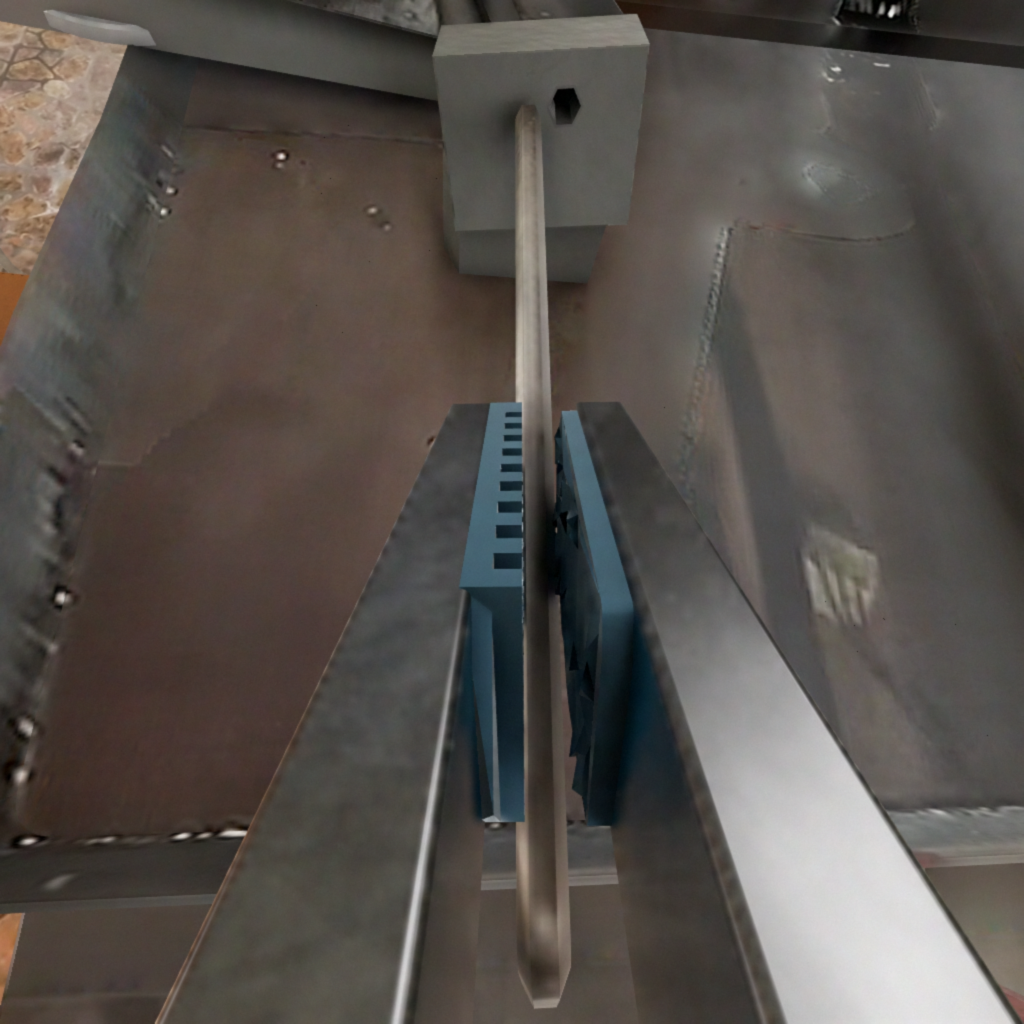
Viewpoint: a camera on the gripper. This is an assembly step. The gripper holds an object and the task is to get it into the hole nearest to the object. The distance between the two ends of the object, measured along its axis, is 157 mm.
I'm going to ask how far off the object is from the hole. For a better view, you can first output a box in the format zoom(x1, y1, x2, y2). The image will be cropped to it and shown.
zoom(460, 50, 610, 200)
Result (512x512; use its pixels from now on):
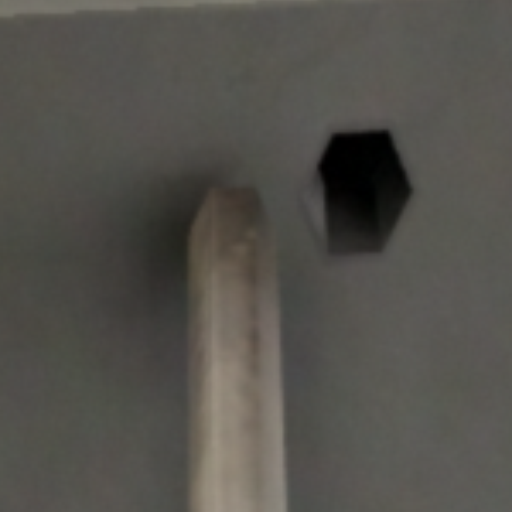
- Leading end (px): [232, 231]
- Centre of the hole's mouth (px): [358, 194]
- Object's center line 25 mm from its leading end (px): [237, 478]
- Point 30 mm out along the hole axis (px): [381, 397]
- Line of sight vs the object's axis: 28 degrees
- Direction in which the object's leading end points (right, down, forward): [0.00, -0.90, 0.45]
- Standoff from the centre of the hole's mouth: 4.1 mm
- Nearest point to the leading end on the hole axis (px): [360, 218]
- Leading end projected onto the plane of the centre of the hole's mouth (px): [232, 207]
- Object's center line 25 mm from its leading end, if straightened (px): [234, 404]
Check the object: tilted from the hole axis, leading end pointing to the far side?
No
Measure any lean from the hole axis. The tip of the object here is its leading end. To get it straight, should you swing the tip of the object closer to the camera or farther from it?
farther
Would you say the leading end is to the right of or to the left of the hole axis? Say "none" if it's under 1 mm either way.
Left
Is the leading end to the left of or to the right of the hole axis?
Left
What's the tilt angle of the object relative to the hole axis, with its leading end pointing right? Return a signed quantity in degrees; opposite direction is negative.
1
